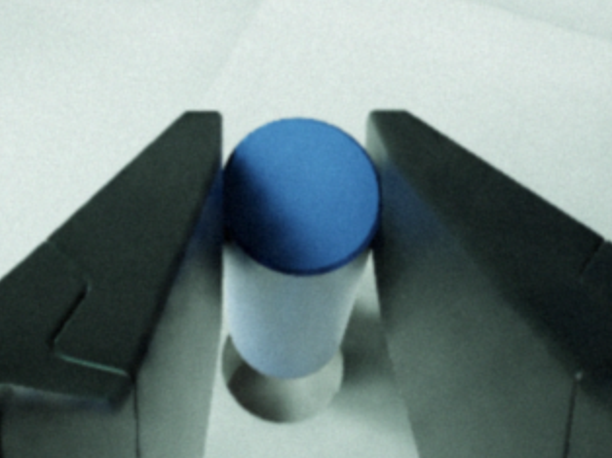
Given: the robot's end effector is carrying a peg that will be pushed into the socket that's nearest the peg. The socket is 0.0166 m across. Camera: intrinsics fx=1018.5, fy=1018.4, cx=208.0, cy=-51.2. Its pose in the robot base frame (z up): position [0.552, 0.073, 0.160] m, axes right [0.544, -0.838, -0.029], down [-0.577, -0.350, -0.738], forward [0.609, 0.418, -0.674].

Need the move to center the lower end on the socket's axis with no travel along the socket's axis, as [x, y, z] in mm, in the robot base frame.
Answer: [-1.6, -0.5, 0.0]

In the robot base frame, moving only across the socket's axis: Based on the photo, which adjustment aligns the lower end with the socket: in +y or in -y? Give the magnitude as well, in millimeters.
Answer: 0.5 mm -y

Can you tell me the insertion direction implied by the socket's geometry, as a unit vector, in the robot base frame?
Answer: [0.00, 0.00, -1.00]

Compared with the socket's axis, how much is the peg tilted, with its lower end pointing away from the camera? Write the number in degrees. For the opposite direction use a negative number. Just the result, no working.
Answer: 14.2

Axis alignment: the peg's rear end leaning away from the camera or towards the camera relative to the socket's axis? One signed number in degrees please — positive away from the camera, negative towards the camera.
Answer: -14.2

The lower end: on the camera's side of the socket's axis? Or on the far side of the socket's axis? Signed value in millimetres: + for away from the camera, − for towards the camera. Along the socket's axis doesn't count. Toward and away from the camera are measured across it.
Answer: 1.6

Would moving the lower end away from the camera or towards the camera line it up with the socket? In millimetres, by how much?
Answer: 1.6 mm towards

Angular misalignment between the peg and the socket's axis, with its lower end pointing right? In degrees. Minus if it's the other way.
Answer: -1.0

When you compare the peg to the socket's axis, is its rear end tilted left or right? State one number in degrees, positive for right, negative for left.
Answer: 1.0

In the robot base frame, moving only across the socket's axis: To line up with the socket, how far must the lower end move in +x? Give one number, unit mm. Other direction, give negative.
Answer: -1.6

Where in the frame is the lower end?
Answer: (286, 318)

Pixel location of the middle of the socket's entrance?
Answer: (281, 361)

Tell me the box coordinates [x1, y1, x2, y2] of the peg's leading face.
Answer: [228, 260, 344, 379]

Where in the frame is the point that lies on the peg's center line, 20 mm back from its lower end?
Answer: (290, 277)

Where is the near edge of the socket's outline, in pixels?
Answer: (279, 422)

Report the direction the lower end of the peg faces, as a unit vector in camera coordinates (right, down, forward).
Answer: [0.03, 0.55, 0.83]

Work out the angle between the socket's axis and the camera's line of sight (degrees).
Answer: 25.6

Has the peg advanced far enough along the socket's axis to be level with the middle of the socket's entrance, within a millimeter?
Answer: No

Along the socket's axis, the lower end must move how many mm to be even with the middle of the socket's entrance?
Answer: 9.2 mm

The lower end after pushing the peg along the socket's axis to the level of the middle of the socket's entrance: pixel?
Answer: (284, 350)

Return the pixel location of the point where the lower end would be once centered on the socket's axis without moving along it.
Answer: (283, 329)

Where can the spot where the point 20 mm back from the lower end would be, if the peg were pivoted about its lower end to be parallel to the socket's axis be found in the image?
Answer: (289, 237)
